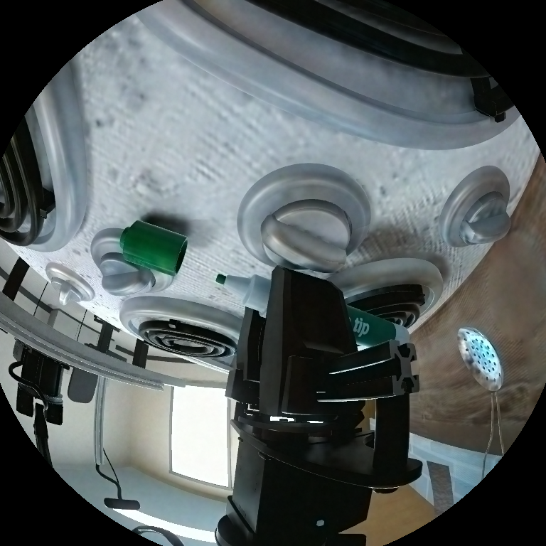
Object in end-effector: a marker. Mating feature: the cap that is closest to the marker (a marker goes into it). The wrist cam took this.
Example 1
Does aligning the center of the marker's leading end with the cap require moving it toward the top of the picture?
Yes
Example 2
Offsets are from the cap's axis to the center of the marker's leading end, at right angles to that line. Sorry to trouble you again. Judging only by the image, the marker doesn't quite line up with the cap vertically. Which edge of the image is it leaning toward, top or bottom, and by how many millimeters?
Bottom, 3 mm
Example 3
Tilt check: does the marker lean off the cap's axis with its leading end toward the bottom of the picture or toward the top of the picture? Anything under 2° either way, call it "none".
Up
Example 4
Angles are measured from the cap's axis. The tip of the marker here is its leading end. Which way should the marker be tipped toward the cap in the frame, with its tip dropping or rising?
dropping
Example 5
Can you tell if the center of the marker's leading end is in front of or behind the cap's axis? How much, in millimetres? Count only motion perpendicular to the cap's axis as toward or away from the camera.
Unclear from this view: somewhere between 12 mm in front and 1 mm in front. A closer look or another angle would help.
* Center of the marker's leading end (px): (216, 277)
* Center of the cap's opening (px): (181, 256)
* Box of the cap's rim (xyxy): [175, 240, 187, 273]
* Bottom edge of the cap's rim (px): (176, 273)
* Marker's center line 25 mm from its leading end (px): (273, 298)
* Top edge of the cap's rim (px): (187, 240)
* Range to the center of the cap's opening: 8.5 cm
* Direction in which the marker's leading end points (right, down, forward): [-0.90, -0.36, -0.25]
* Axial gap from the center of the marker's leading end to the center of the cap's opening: 16 mm
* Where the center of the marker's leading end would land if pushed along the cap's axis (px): (177, 264)
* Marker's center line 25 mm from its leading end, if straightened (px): (274, 295)
